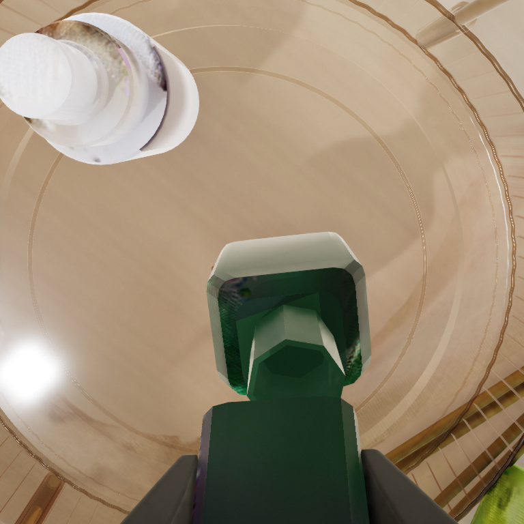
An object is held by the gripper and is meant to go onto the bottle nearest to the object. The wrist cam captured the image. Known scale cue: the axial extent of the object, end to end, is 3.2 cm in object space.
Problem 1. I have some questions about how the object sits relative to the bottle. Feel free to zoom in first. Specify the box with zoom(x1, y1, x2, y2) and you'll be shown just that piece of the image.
zoom(100, 214, 410, 524)
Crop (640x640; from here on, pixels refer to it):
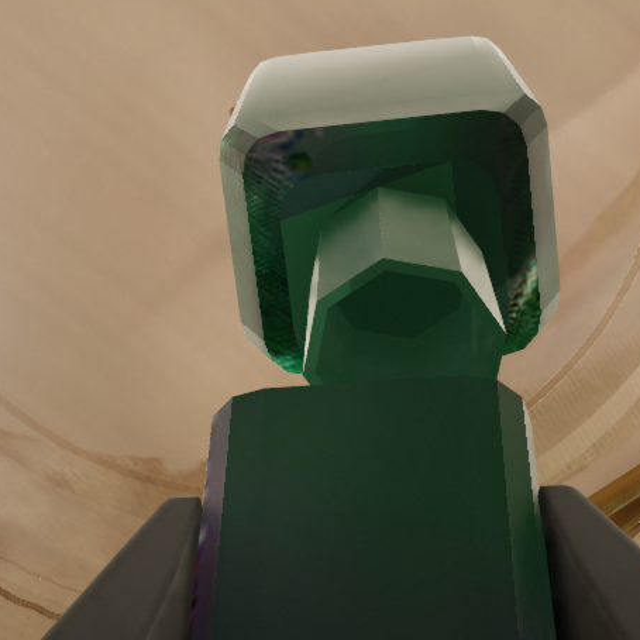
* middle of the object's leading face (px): [376, 501]
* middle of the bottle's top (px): [404, 354]

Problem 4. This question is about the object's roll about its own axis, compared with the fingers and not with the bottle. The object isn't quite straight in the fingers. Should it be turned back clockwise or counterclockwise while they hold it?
It should be turned back clockwise, 4 degrees.

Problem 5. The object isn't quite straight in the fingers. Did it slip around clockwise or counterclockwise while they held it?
It slipped around counterclockwise, 4 degrees.
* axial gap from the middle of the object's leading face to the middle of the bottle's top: 0.0264 m
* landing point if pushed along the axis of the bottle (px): [372, 384]

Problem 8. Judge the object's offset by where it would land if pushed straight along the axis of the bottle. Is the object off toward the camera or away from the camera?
away from the camera

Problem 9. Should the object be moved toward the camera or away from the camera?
toward the camera

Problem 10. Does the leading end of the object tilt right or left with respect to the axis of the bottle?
right

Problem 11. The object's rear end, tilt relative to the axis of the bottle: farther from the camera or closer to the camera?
farther

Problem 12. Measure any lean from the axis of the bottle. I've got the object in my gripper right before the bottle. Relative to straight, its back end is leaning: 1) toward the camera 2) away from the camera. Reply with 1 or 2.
2
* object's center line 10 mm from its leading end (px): [377, 582]

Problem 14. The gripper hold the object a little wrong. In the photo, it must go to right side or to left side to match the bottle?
Right side

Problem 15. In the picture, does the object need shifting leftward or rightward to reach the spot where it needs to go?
It needs shifting rightward.

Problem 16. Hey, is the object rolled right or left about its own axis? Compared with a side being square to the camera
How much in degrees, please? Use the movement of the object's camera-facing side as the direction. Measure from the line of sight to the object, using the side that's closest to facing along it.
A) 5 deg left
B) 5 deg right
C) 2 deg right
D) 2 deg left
A
